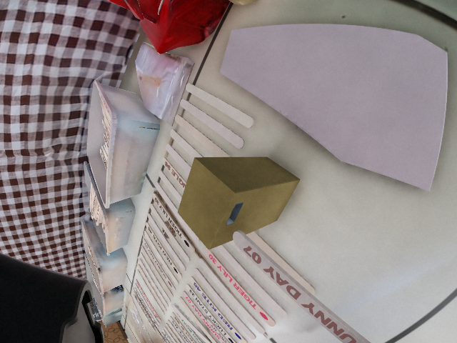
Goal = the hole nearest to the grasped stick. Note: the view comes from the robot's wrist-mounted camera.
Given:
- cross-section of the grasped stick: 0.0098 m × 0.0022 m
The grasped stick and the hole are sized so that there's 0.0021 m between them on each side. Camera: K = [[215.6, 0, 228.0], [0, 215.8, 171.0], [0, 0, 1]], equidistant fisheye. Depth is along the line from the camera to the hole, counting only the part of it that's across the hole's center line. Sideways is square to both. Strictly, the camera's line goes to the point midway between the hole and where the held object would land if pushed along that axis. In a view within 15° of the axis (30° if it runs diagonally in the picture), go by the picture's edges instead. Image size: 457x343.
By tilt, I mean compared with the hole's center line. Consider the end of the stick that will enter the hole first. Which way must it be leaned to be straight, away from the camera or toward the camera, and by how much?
Toward the camera, 4°

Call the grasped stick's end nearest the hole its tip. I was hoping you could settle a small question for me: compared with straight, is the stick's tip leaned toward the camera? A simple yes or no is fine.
No

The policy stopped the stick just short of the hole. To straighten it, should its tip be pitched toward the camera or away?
Its tip should be pitched toward the camera.

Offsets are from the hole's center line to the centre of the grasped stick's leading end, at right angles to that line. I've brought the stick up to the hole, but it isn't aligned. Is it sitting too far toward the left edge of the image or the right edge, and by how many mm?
The left edge, 7.4 mm

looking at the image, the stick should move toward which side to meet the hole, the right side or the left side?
the right side

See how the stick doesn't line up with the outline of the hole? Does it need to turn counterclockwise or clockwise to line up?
clockwise

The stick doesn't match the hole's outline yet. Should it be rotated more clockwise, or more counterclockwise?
It should be rotated more clockwise.
